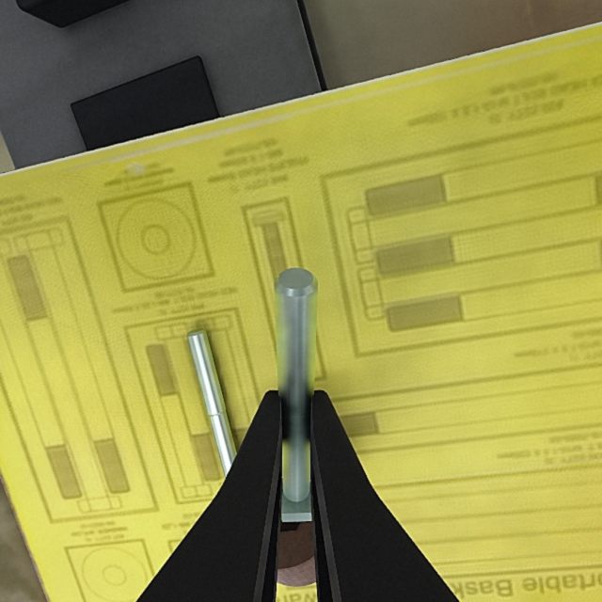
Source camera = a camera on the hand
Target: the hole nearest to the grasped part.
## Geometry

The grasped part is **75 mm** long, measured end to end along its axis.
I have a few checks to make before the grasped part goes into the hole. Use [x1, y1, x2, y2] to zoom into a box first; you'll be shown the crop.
[170, 332, 440, 602]
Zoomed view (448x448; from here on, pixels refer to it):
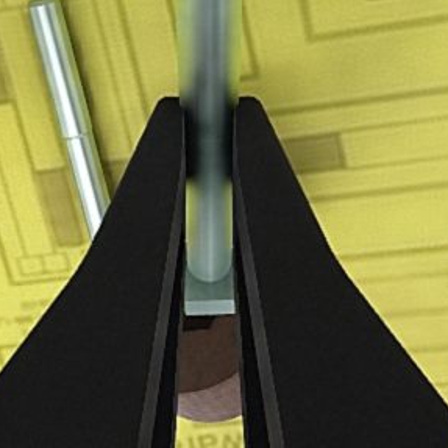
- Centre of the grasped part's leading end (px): [209, 277]
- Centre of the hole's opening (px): [187, 291]
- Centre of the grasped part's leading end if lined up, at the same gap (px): [152, 245]
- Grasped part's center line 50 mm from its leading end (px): [208, 72]
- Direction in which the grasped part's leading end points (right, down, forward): [0.00, 0.76, 0.65]

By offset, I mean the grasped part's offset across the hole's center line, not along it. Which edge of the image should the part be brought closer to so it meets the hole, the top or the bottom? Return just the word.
top

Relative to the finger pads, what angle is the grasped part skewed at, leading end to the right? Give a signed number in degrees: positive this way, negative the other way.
0
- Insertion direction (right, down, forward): [0.24, 0.65, 0.72]

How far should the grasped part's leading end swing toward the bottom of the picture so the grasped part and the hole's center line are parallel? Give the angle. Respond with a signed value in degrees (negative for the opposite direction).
-8
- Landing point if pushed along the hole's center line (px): [239, 321]
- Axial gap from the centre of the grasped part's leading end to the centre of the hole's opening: 22.3 mm
